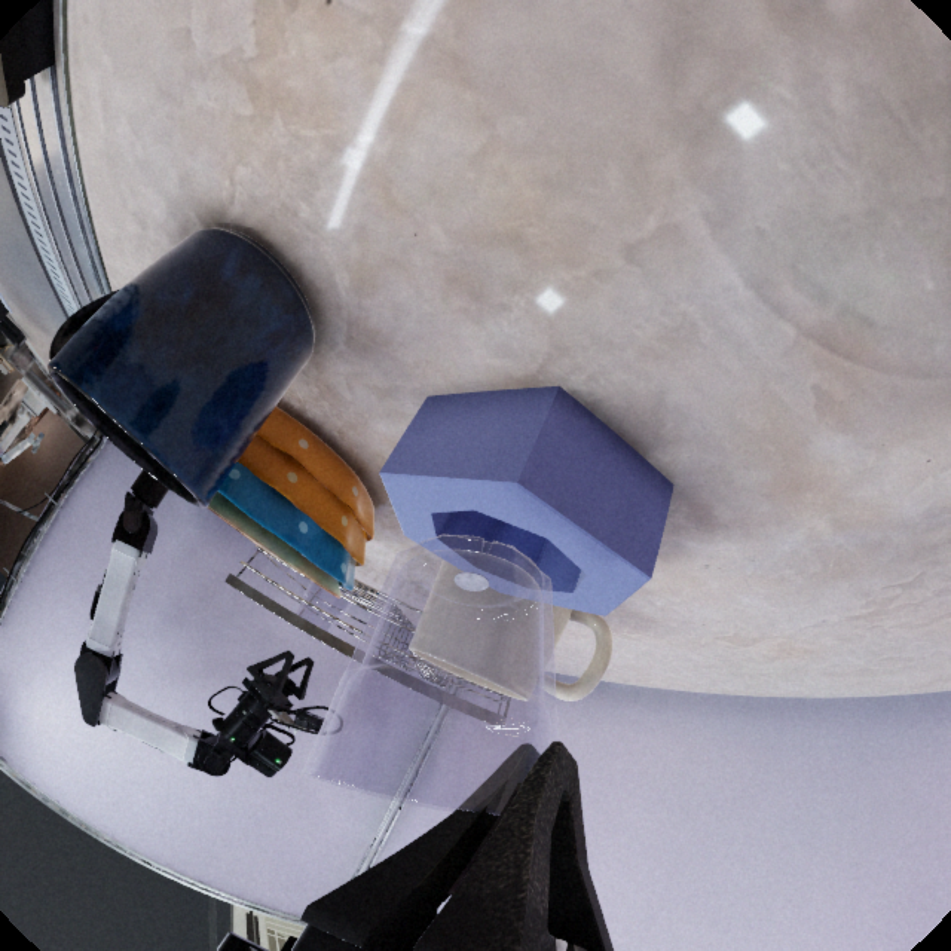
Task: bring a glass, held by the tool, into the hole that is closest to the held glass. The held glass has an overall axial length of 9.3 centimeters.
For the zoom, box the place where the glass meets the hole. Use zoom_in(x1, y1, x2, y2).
zoom_in(220, 440, 680, 900)
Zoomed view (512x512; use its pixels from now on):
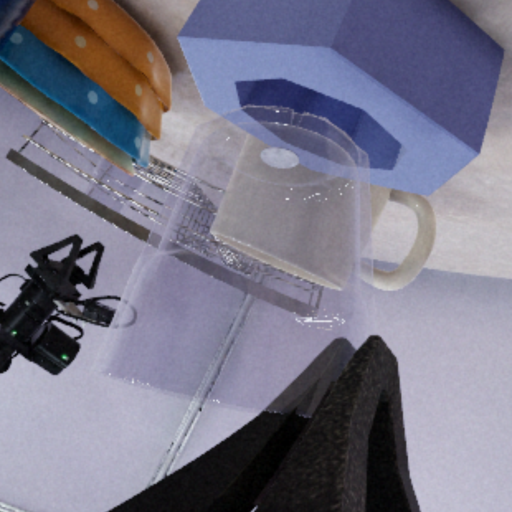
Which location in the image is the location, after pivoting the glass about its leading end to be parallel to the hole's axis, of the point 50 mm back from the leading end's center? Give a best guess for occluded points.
(222, 275)
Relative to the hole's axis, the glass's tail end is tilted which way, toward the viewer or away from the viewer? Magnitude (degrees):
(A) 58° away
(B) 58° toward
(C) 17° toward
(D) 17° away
C
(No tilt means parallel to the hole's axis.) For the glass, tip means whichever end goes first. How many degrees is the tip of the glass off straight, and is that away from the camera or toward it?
17°, away from the camera
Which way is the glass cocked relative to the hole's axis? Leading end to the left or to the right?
Left
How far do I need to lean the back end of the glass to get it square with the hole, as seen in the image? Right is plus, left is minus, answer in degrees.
-13°
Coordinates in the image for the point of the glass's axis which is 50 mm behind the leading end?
(256, 280)
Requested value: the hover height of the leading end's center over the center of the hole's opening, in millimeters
13.8 mm
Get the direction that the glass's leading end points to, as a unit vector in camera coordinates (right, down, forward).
[0.15, -0.71, 0.69]
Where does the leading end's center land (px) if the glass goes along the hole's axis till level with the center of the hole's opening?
(295, 120)
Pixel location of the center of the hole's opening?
(317, 128)
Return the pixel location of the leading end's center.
(280, 152)
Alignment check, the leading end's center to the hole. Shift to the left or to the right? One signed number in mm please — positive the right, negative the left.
8.9
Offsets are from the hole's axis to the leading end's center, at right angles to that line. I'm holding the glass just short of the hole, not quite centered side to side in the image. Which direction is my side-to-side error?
Leftward.
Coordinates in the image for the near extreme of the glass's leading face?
(292, 106)
